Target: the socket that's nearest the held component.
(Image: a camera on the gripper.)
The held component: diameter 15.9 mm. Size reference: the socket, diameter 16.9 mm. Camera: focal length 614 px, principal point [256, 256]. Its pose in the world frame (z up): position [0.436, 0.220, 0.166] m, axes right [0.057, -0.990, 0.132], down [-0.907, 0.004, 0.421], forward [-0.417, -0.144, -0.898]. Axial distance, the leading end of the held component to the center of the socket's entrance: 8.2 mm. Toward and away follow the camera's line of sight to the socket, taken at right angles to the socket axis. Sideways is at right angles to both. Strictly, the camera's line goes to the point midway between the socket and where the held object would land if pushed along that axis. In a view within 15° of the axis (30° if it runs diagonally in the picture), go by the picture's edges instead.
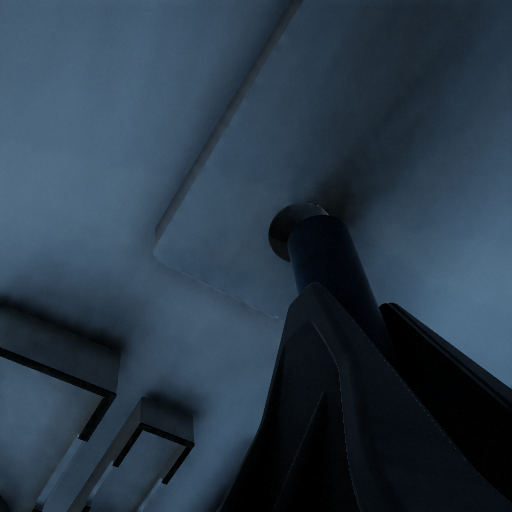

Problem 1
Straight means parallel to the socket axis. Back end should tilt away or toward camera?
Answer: toward
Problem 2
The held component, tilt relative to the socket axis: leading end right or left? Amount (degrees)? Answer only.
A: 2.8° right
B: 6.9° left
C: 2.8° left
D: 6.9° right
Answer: D
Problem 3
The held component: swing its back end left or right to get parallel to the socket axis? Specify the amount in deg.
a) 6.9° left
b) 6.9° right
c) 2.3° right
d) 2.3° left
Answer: b
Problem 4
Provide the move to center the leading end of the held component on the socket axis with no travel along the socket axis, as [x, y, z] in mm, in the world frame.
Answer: [-1.3, 2.8, 0.0]
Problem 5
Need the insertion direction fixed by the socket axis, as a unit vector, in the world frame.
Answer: [0.00, 0.00, -1.00]
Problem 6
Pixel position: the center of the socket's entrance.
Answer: [301, 233]
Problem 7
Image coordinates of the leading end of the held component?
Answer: [318, 241]
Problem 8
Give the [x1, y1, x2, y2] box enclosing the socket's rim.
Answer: [269, 202, 332, 262]
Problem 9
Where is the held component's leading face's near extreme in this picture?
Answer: [305, 217]
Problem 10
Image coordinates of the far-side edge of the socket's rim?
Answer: [314, 258]
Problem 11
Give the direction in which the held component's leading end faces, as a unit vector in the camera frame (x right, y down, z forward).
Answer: [-0.08, -0.56, 0.82]
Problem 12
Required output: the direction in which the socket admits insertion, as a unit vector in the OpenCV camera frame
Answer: [-0.13, -0.42, 0.90]
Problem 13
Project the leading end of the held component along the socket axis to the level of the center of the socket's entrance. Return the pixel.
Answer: [311, 228]
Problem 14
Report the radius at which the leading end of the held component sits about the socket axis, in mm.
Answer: 3.1 mm
